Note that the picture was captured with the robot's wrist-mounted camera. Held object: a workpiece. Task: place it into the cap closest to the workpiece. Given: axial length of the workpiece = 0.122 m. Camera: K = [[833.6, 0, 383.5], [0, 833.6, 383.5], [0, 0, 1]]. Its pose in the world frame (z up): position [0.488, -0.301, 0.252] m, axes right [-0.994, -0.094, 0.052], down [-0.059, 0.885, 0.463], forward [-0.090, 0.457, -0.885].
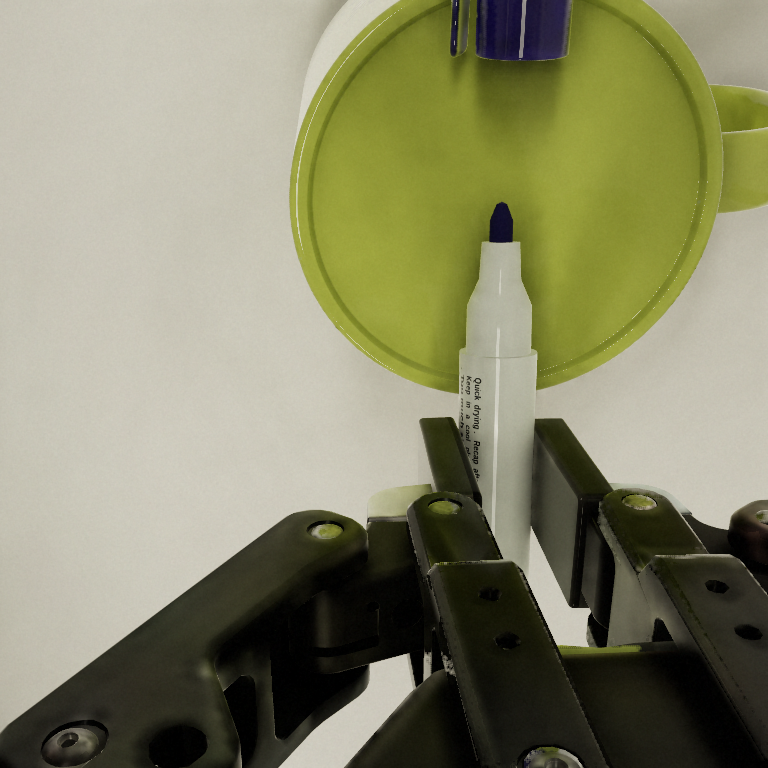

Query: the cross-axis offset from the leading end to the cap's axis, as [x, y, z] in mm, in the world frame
[-1.3, -0.1, 4.2]
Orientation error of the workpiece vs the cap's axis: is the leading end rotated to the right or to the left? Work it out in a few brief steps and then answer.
Leading end at (501, 201)
50 mm back along its center line: (495, 456)
If it were straight, that would be at (490, 430)
The difference has a component of 6.9 px to the right
At about 4.85 px/mm, that's 6.9 / 4.85 = 1.4 mm
Its tail end leans asin(1.4 / 50) = 2° that way, so its leading end points to the left
Final answer: Left
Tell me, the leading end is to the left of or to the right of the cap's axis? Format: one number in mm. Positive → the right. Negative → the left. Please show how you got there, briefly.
Leading end at (501, 201), cap at (521, 55)
Gap along the axis ≈ 26.1 mm
Pushed straight in, it lands at (509, 52)
Its miss has a component of 12.2 px to the left
Scale that way ≈ 5.93 px/mm
Offset = 12.2 / 5.93 = 2.1 mm
Final answer: -2.1
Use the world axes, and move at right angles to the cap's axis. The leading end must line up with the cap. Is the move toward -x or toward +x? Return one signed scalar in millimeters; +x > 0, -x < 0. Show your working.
Move to the right ≈ 2.1 mm, along [-0.97, -0.11, 0.20]
Move further from the camera ≈ -3.9 mm, along [-0.19, -0.03, -0.98]
x: 2.1 × -0.97 + -3.9 × -0.19 = -1.3 mm
Final answer: -1.3
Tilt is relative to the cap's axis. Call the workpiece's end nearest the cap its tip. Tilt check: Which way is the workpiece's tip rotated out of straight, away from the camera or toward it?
The tip is rotated 15° away from the camera.
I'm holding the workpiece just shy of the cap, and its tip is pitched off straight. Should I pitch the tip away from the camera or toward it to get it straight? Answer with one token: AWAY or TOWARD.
TOWARD
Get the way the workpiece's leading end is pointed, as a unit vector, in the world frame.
[0.08, -0.96, -0.26]
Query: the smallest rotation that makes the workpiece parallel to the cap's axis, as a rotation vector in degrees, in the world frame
[-15, -2, 1]
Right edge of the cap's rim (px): (561, 55)
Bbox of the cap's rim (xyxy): [482, 50, 561, 60]
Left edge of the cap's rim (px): (482, 55)
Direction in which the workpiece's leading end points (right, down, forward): [-0.01, -0.98, -0.22]
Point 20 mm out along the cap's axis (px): (514, 174)
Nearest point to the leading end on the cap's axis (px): (512, 207)
